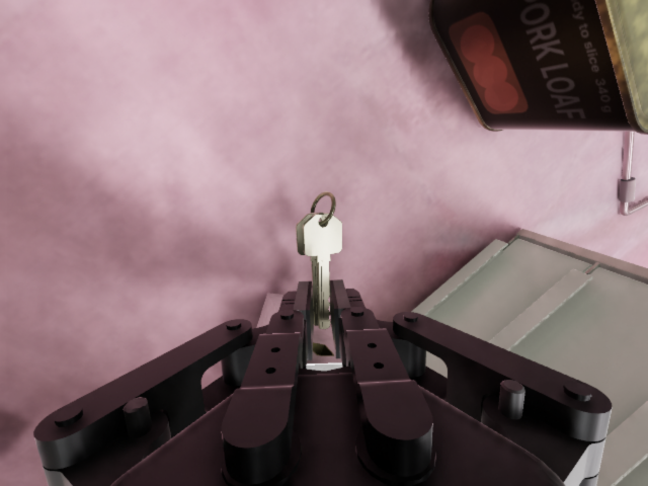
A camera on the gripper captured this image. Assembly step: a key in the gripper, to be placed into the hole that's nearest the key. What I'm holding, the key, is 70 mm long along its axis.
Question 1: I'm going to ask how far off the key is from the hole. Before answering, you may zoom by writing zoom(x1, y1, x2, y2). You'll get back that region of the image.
zoom(260, 270, 370, 380)
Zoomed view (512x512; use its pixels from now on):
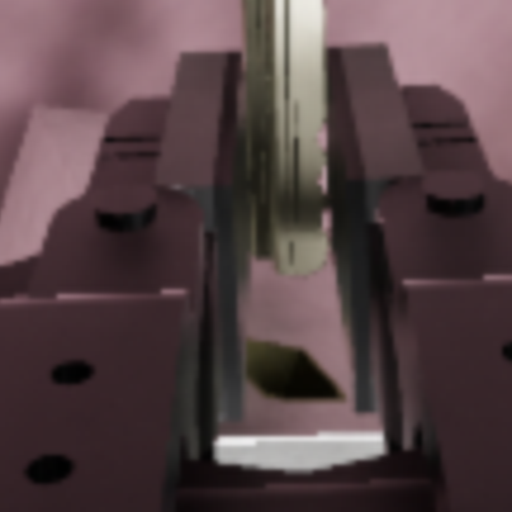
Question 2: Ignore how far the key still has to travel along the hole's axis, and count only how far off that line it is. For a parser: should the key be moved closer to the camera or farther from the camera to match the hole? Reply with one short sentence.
It should be moved closer to the camera.
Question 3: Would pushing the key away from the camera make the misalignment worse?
Yes
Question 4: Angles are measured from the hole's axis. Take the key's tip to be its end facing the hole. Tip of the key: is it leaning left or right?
Right.
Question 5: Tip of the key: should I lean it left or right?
Left.
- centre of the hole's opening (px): (280, 368)
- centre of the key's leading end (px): (288, 266)
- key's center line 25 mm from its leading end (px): (282, 55)
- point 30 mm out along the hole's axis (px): (376, 112)
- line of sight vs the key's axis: 62 degrees
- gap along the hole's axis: 4.3 mm
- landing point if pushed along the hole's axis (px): (275, 300)
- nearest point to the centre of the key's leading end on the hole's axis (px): (293, 333)
